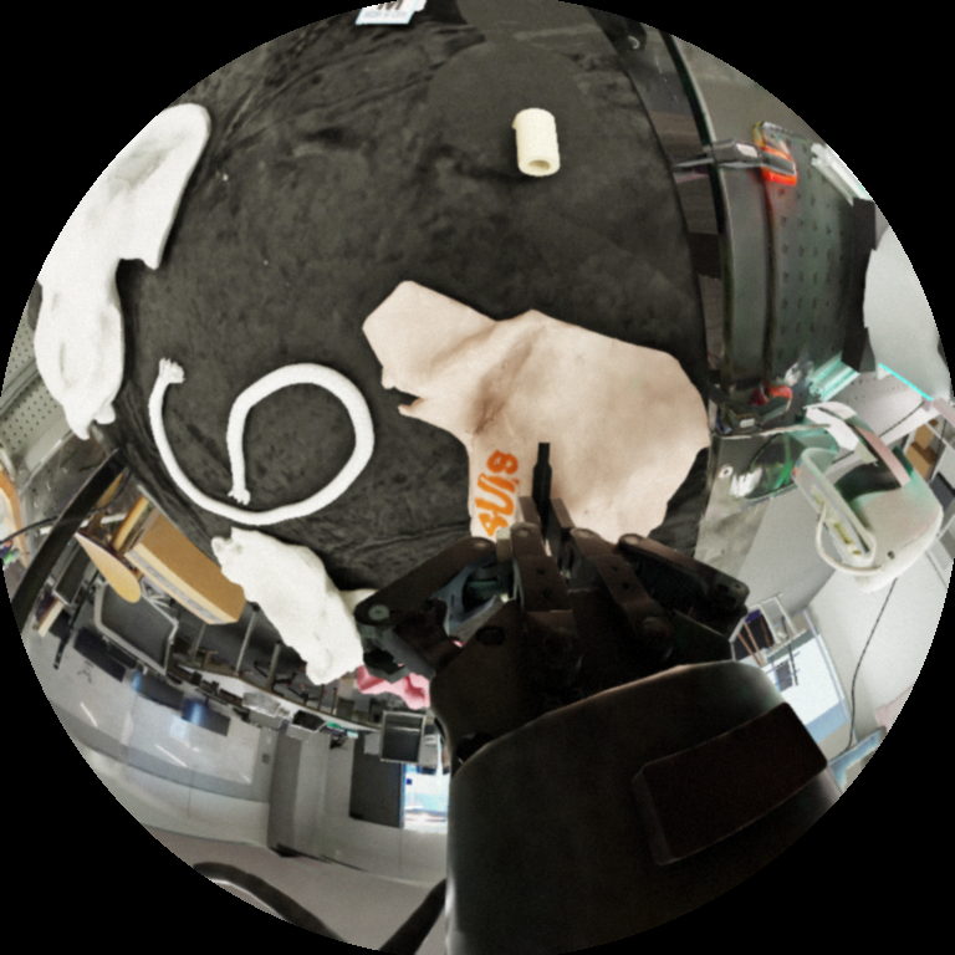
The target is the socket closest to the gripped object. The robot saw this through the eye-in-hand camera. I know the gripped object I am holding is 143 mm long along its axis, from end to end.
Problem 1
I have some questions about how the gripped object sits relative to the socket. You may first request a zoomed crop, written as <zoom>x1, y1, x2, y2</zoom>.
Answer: <zoom>240, 70, 730, 560</zoom>
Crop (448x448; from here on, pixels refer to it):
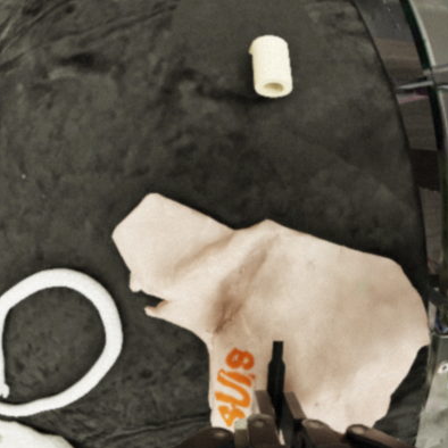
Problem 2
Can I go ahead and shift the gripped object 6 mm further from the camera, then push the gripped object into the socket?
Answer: No. That move goes the wrong way. Swing the gripped object's tail end 3 degrees further from the camera, pivoting on its leading end. Shift the gripped object 6 mm nearer to the camera. Then guide it straight in.
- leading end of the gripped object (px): (278, 340)
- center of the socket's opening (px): (273, 88)
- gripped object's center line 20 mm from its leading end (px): (276, 376)
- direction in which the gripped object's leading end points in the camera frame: [0.01, -0.96, -0.27]
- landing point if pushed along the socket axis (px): (274, 93)
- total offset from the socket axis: 6 mm
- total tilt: 3 degrees
